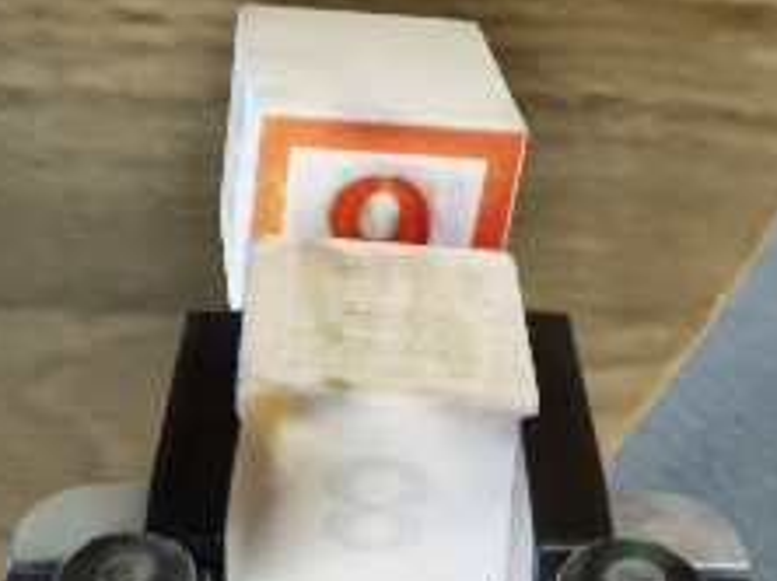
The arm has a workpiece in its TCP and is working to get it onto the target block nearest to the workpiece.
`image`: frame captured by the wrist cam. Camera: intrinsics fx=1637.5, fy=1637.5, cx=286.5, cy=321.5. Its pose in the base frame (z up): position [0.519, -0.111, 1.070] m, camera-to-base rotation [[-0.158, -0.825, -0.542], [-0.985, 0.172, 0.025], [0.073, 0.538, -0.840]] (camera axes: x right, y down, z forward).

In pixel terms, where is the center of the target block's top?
(376, 240)

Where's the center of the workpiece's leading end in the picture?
(370, 347)

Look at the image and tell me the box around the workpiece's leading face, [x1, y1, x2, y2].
[237, 227, 515, 456]

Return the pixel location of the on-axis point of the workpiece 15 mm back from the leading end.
(371, 427)

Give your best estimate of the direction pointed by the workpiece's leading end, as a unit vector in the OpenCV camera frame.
[0.03, -0.55, 0.83]

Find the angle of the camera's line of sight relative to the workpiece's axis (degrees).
34

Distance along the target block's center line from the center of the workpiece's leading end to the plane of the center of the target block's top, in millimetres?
3 mm

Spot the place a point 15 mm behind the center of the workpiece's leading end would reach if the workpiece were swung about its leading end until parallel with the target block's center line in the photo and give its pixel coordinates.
(386, 425)

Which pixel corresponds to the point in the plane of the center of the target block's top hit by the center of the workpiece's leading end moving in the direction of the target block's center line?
(367, 331)

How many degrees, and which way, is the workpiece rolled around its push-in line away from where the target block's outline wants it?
2° counterclockwise.

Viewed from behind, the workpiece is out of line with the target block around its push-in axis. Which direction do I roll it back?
Clockwise

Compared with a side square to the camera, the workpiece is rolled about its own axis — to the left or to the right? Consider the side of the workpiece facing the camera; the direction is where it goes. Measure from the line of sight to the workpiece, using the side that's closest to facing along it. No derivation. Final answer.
Right

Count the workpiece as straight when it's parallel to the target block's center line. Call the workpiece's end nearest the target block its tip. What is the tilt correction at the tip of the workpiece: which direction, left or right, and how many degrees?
Left, 6°

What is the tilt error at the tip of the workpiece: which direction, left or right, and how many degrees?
Right, 6°

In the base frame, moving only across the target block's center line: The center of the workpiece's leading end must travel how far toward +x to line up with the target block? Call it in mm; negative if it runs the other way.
12

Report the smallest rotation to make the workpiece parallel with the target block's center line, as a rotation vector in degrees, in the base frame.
[6, 0, 0]

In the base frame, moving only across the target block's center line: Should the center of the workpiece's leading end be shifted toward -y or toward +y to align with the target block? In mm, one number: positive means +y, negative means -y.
-3

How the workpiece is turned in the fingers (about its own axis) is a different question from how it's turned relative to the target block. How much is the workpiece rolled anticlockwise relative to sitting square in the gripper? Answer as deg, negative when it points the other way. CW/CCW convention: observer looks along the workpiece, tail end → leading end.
-5

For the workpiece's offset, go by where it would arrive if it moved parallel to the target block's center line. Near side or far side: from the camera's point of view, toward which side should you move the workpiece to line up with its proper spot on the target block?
Near side

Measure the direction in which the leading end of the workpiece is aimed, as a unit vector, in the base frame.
[0.00, -0.11, -0.99]
